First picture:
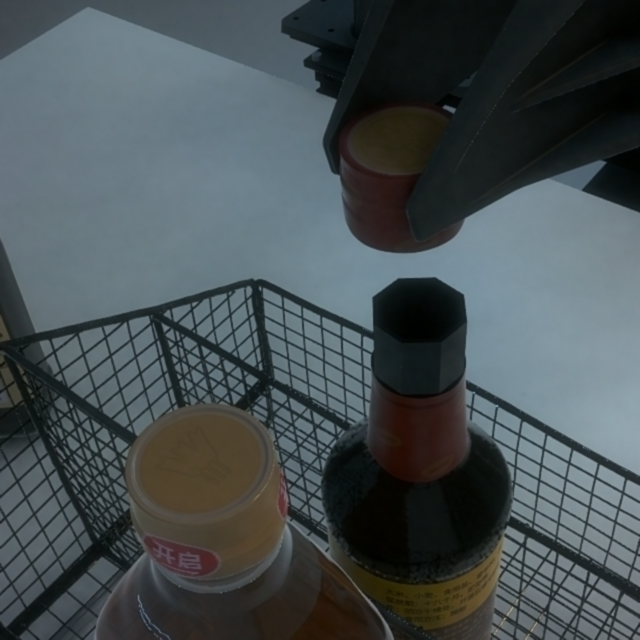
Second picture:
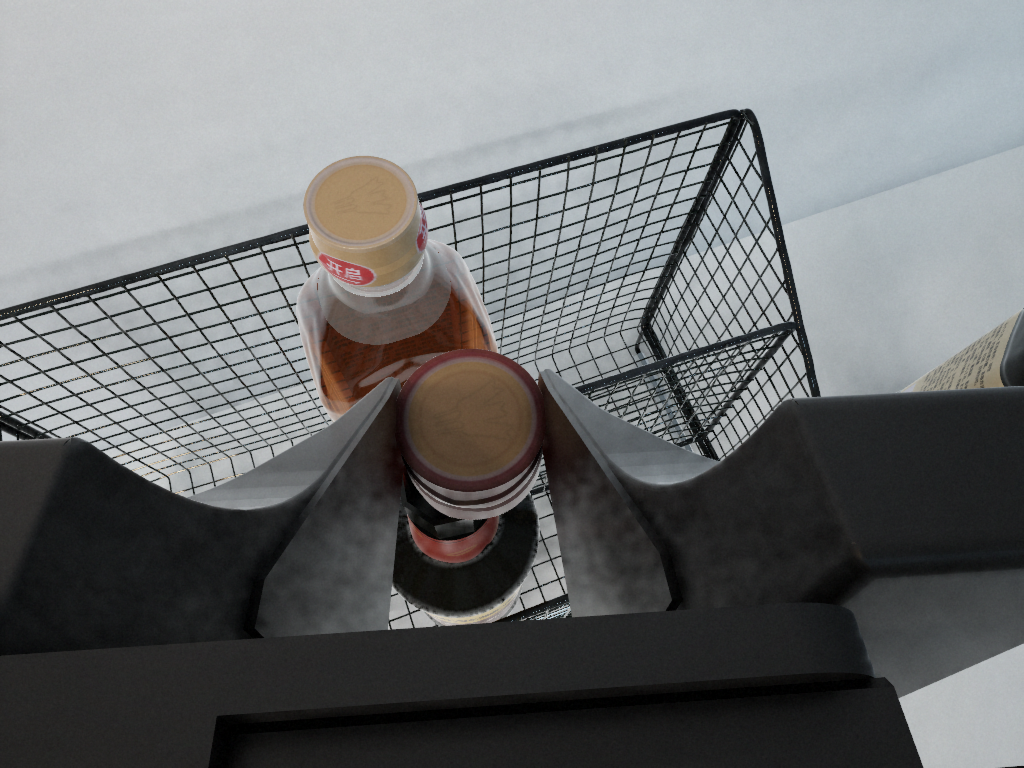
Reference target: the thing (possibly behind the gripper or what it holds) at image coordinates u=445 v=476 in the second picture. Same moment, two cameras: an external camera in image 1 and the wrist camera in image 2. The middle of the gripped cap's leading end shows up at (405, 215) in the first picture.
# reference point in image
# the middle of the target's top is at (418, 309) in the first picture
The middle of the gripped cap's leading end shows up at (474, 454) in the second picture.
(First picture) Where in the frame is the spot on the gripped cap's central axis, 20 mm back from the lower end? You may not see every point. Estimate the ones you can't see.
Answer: (403, 153)
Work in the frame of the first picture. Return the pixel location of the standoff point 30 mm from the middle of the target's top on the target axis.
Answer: (420, 223)
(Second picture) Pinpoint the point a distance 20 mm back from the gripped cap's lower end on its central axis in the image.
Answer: (470, 424)
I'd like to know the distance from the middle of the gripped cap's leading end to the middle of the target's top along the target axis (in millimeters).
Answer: 26 mm
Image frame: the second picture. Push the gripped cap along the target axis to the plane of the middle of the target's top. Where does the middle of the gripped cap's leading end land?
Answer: (476, 482)
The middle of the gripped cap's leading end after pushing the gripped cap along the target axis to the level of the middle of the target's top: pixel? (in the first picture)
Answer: (405, 288)
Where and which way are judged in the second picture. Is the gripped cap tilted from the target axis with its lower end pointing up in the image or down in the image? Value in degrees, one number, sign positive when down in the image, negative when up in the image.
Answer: 2
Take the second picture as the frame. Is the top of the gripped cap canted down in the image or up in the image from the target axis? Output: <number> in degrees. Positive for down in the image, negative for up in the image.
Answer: -2
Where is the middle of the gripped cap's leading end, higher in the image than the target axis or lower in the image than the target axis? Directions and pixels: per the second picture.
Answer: Lower
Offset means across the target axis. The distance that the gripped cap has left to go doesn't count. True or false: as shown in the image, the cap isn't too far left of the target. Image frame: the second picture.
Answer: True
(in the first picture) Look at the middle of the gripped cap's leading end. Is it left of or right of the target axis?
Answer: Left
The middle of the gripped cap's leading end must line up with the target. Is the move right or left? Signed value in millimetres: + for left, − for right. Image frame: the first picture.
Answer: -4
